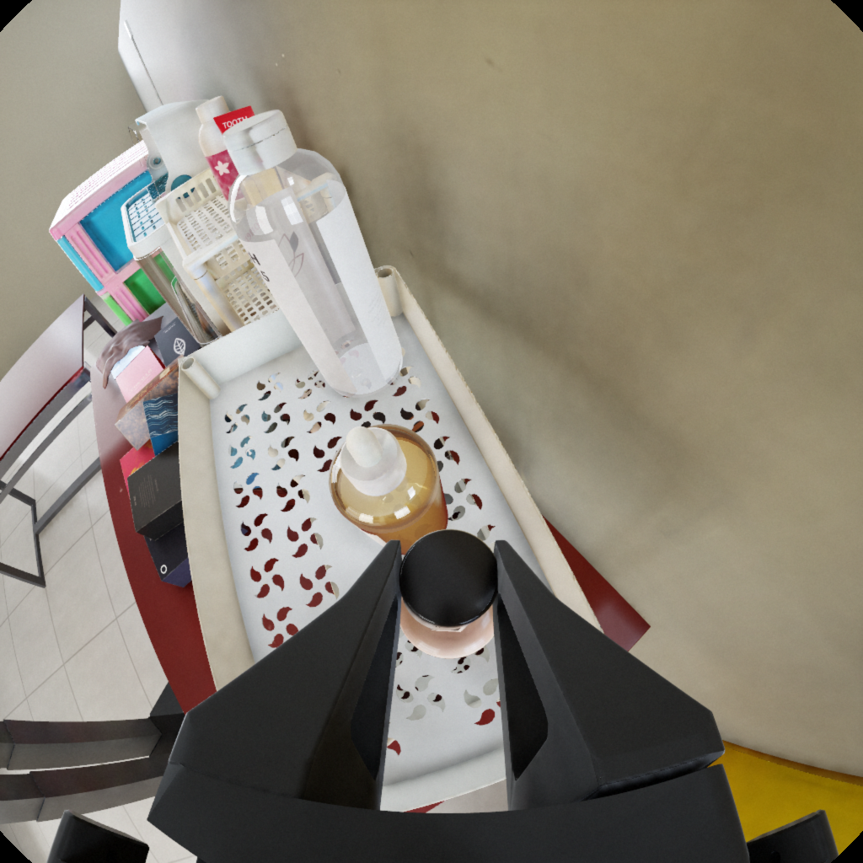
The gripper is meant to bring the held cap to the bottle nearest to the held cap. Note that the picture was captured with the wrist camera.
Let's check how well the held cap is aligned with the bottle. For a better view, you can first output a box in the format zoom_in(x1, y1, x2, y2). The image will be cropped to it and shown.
zoom_in(380, 530, 510, 660)
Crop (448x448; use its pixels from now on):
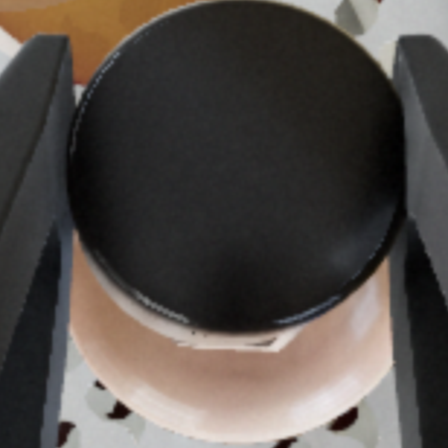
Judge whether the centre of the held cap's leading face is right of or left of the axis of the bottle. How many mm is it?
1 mm right
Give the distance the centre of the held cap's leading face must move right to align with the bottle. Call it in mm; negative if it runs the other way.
-1
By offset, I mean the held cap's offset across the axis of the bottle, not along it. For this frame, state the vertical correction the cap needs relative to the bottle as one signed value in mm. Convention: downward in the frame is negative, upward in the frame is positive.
-3 mm
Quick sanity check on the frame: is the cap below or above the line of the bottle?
Above
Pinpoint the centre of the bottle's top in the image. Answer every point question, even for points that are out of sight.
[226, 238]
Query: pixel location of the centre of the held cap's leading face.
[224, 198]
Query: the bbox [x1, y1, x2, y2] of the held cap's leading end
[73, 54, 375, 346]
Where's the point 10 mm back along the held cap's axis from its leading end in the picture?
[226, 182]
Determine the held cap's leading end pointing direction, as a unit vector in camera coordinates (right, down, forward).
[0.02, 0.49, 0.87]
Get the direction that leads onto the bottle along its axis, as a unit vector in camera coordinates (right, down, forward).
[0.12, 0.48, 0.87]
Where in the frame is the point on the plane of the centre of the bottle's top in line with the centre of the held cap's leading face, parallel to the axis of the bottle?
[231, 207]
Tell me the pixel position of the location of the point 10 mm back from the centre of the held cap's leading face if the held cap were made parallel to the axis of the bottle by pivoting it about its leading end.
[213, 184]
